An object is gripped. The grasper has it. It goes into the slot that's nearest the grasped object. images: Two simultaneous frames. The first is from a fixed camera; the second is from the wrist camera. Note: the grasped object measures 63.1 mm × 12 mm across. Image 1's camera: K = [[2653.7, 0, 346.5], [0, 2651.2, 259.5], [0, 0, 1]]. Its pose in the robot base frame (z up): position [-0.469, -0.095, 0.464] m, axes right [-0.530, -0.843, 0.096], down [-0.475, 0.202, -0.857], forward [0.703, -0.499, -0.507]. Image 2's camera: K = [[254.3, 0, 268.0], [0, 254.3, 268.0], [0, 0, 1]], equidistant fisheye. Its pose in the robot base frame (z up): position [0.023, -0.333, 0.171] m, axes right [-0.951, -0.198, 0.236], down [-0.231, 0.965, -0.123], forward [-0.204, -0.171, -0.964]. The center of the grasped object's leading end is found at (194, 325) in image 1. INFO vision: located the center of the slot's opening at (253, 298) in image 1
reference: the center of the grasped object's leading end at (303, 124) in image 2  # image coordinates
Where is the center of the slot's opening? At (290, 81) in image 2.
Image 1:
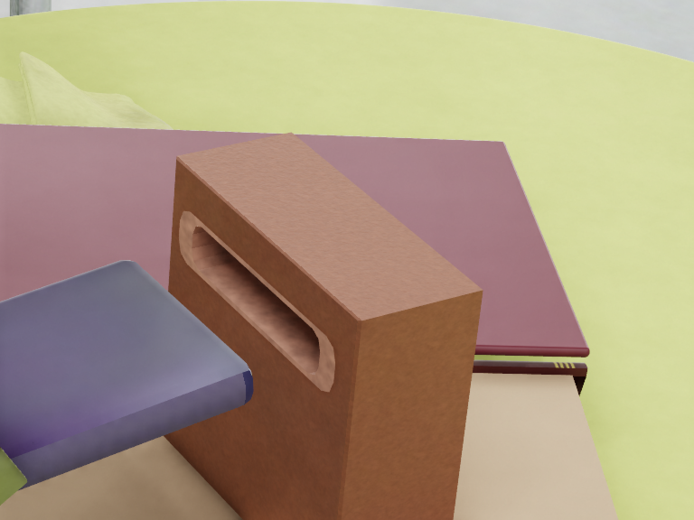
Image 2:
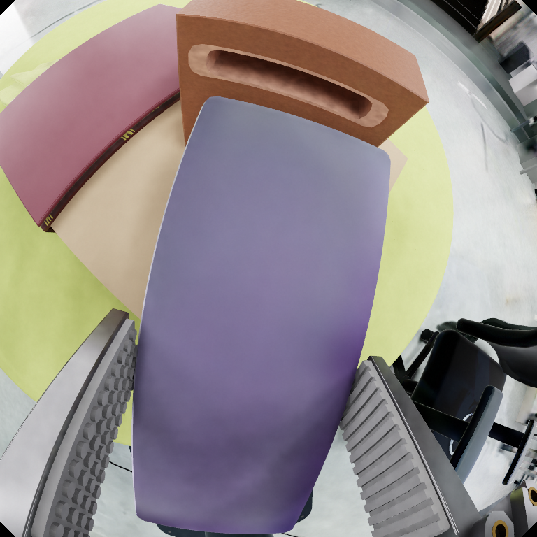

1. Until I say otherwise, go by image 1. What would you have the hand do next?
Swing the object's back end 6° toward the top of the picture and 3° to the near side, pivoting on its leading end. Move the object 3 mm toward the top of the picture and 7 mm to the far side. Then push it straight in.
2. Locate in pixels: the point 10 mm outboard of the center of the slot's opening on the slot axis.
(219, 306)
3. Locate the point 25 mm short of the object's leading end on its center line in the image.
(106, 357)
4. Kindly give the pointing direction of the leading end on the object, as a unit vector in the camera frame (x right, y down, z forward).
[0.84, -0.30, 0.45]
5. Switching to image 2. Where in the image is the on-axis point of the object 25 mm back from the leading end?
(288, 193)
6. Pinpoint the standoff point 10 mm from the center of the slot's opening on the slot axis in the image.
(286, 97)
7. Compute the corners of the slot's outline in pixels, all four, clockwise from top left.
(207, 47), (376, 103), (360, 122), (205, 73)
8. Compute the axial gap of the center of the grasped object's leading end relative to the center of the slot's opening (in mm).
21
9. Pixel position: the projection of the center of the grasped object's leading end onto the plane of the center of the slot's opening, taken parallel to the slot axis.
(310, 85)
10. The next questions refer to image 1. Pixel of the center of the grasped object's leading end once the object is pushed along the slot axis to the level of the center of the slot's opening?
(268, 307)
